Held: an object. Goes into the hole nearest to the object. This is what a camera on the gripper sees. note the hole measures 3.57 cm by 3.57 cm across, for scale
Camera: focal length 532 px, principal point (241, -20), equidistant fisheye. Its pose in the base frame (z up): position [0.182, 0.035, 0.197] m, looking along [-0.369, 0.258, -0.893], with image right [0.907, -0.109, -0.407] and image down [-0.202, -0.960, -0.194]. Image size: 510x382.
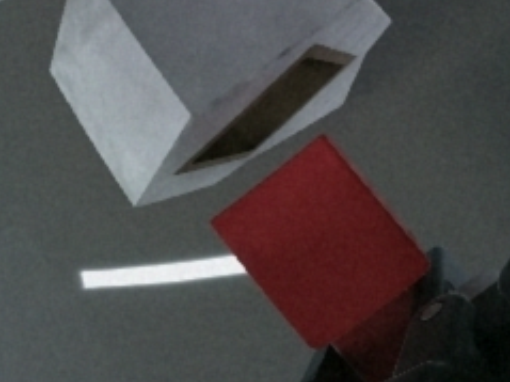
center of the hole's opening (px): (275, 111)
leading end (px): (275, 175)
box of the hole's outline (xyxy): [189, 56, 345, 164]
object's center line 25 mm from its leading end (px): (340, 254)
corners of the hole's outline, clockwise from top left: (189, 164), (306, 56), (345, 65), (252, 150)
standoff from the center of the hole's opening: 1.21 cm
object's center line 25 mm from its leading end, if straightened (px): (341, 255)
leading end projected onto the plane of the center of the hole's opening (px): (245, 137)
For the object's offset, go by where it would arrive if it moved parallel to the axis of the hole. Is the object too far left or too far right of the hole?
left
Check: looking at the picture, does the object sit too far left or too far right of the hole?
Too far left
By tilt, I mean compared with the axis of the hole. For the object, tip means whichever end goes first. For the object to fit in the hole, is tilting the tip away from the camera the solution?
Yes
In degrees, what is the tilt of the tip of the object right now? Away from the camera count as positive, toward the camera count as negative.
-3°
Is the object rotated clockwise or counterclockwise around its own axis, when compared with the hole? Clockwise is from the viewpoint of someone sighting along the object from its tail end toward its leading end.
clockwise
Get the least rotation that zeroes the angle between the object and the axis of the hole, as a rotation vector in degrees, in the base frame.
[-2, -2, 2]
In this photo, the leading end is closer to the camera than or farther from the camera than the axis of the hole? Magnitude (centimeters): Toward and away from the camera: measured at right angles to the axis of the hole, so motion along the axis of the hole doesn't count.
Can't tell exactly from this view: probably between 0.00 cm and 1.10 cm farther. A closer look or another angle would help.
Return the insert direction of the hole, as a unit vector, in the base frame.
[-0.56, 0.83, 0.00]
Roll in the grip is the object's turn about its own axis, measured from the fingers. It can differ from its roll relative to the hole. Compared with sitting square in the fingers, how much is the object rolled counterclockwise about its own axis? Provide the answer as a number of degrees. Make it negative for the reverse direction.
-12
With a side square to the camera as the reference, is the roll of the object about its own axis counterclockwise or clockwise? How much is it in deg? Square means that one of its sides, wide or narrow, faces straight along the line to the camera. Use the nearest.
9° counterclockwise
